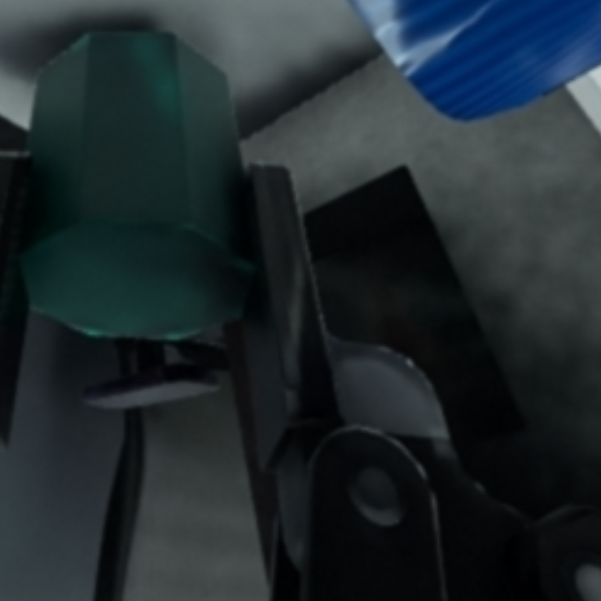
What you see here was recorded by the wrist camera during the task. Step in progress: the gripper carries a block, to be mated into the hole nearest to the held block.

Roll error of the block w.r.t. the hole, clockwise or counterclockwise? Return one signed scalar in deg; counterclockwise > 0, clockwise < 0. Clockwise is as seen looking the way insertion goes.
0
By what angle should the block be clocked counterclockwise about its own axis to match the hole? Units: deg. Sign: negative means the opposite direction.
0
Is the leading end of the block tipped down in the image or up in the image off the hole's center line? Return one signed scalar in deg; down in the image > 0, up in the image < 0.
7
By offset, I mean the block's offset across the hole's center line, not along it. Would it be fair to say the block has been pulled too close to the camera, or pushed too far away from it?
pushed
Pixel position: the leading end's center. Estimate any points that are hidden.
(200, 223)
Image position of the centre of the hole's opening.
(352, 315)
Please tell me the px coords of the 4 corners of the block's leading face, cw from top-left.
(160, 158), (225, 121), (255, 313), (170, 344)
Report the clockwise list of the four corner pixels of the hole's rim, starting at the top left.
(243, 243), (406, 161), (527, 430), (295, 478)
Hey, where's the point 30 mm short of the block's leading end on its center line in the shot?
(84, 155)
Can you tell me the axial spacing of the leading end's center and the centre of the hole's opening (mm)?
24.2 mm
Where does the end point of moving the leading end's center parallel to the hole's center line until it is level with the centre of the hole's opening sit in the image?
(281, 254)
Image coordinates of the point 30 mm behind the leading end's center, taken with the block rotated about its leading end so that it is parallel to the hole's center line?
(75, 176)
